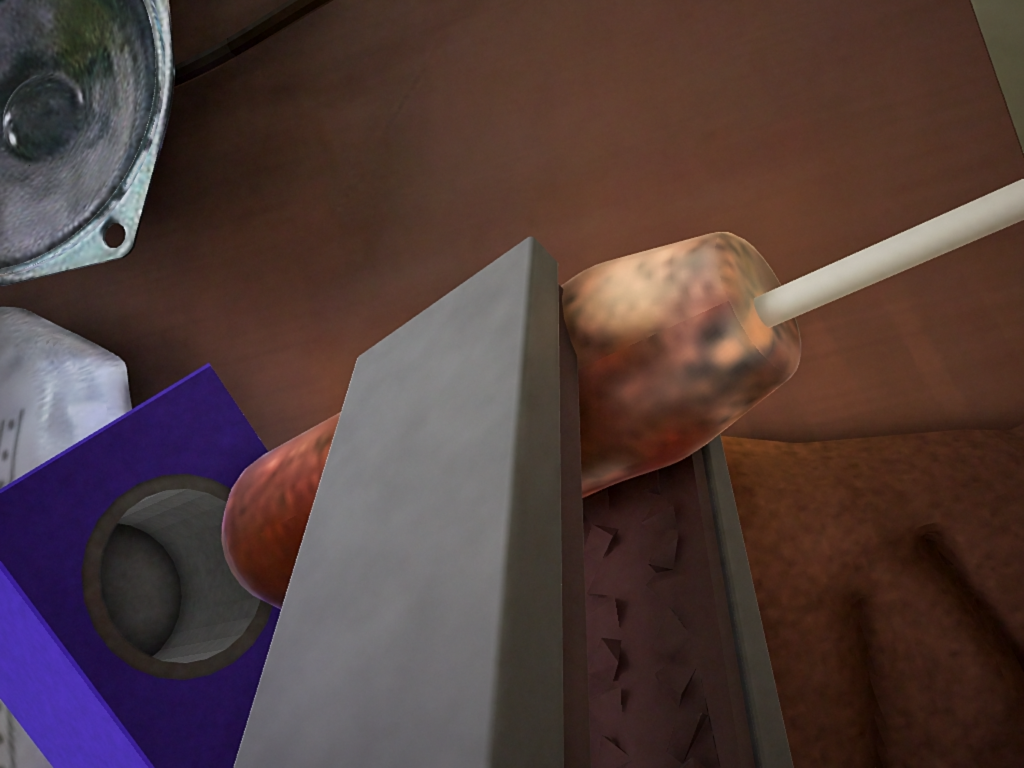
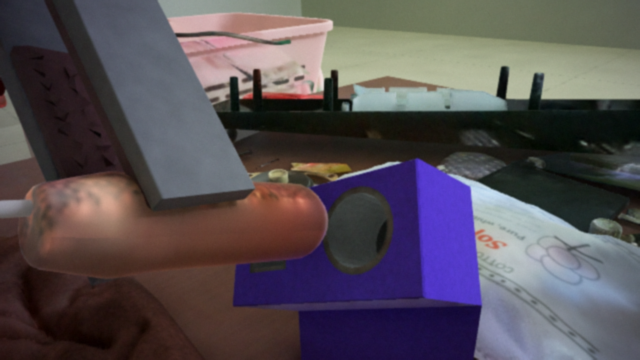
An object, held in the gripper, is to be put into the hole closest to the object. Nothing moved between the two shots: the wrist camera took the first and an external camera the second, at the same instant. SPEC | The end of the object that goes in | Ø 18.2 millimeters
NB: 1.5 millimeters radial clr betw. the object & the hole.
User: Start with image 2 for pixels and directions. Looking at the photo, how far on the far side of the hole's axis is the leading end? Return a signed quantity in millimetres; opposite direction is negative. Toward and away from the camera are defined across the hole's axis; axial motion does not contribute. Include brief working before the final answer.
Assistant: Image 2: leading end at (310, 220), hole at (355, 229)
Image 1: leading end at (265, 548), hole at (186, 573)
Let g be the gap along the axis, d the offset away from image 2's camera, and s the offset downward in image 2
s ≈ 0.9 mm
In image 2 it looks 11.6 mm out along the axis: 0.64 g + 0.77 d = 11.6
In image 1 it looks -0.1 mm across the axis (down is positive): 1.0 d - 0.02 s = -0.1
Solving: g = 18.2 mm, d = -0.1 mm
Answer: -0.1
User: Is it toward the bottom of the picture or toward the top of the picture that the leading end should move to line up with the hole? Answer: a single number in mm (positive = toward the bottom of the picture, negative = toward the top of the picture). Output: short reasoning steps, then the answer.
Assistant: Leading end at (310, 220), hole at (355, 229)
Gap along the axis ≈ 18.3 mm
Pushed straight in, it lands at (355, 232)
Its miss has a component of 3.1 px toward the bottom of the picture
Scale that way ≈ 3.55 px/mm
Offset = 3.1 / 3.55 = 0.9 mm
Answer: -0.9
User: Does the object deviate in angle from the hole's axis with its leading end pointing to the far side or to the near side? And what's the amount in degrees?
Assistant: far side, 6 degrees
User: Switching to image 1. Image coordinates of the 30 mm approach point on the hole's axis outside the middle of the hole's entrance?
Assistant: (314, 534)
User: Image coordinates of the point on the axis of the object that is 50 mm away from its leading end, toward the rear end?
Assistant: (632, 371)
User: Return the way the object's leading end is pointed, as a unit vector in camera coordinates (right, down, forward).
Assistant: [-0.76, 0.39, 0.53]
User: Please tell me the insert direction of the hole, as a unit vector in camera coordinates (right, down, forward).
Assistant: [-0.67, 0.27, 0.69]
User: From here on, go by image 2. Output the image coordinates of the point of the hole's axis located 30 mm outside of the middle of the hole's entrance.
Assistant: (277, 207)
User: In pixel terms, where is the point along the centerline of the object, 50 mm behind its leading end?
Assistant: (118, 228)
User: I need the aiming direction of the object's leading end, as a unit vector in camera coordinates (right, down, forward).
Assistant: [0.64, 0.04, 0.77]
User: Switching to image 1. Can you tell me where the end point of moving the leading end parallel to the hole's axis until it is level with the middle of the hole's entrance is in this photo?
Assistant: (192, 570)
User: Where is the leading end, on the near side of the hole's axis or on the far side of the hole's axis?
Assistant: far side
